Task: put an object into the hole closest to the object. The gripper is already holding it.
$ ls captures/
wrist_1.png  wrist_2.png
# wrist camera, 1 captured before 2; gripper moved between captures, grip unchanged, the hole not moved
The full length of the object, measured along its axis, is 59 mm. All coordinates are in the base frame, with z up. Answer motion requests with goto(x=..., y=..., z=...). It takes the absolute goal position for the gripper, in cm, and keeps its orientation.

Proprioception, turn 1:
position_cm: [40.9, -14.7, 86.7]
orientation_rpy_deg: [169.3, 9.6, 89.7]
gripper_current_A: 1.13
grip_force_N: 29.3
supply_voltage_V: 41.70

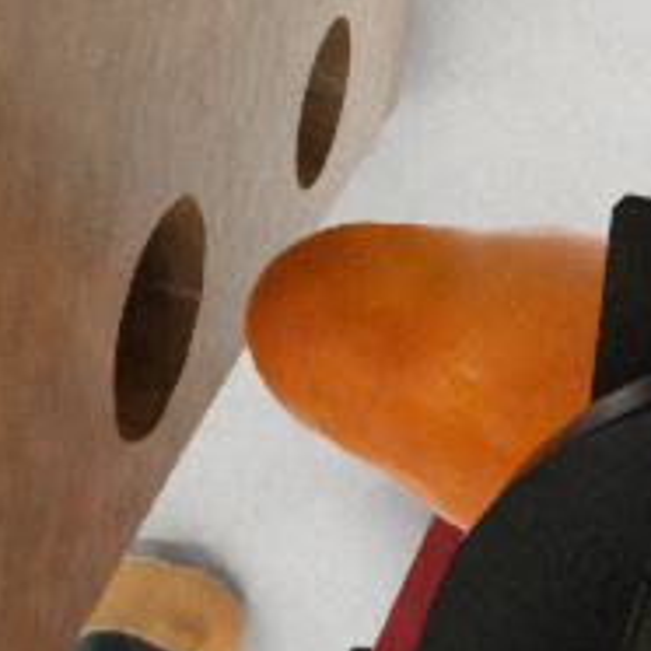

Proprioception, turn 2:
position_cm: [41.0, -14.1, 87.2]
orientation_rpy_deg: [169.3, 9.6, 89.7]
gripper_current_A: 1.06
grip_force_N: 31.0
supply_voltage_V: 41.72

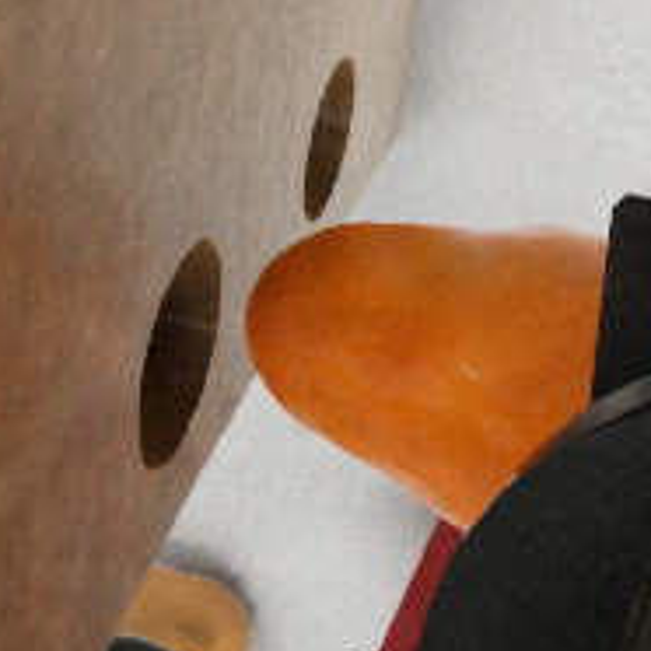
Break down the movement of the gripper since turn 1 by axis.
[0.1, 0.6, 0.5]
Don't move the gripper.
goto(x=41.0, y=-14.1, z=87.2)
